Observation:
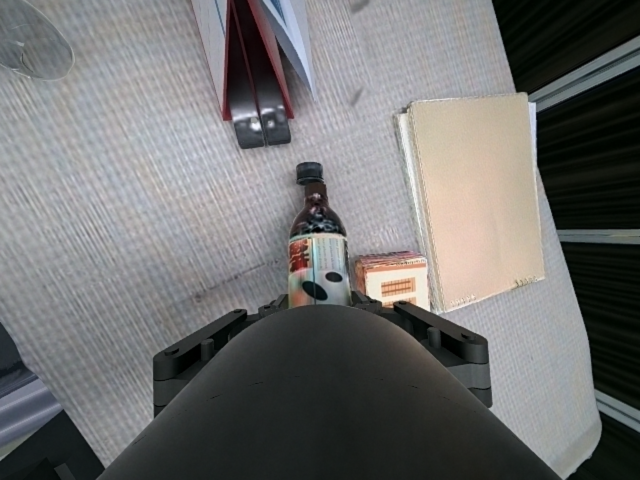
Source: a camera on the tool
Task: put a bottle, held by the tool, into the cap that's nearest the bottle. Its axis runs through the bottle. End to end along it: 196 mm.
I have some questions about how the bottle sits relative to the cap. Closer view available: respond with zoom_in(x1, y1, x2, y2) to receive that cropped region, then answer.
zoom_in(250, 140, 370, 260)
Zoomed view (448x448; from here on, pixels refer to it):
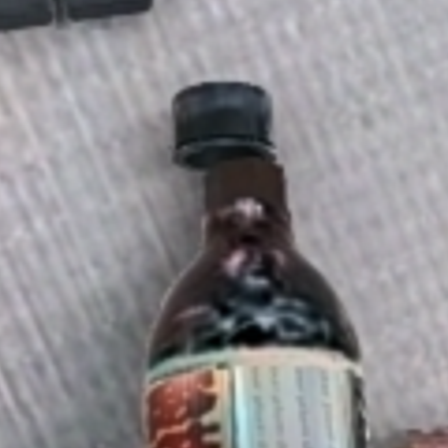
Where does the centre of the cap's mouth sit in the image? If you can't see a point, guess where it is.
(224, 159)
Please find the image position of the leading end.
(245, 179)
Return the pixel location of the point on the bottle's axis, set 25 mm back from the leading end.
(249, 257)
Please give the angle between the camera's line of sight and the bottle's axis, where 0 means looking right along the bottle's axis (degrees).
62
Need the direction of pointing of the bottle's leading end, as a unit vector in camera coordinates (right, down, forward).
[-0.04, -0.97, 0.22]
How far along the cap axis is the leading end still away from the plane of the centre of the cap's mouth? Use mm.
5.7 mm
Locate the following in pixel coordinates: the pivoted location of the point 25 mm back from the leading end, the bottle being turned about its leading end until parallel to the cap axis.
(248, 263)
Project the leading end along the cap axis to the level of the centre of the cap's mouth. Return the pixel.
(245, 159)
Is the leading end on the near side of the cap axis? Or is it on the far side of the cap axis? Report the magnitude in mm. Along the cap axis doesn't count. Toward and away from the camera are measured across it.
Can't tell exactly from this view: somewhere between 14.0 mm to the near side and 3.0 mm to the far side. A closer look or another angle would help.
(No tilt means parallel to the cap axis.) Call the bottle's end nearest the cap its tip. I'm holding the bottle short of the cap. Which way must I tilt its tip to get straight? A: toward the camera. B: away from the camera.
A
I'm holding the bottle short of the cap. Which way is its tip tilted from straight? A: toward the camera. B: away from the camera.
B
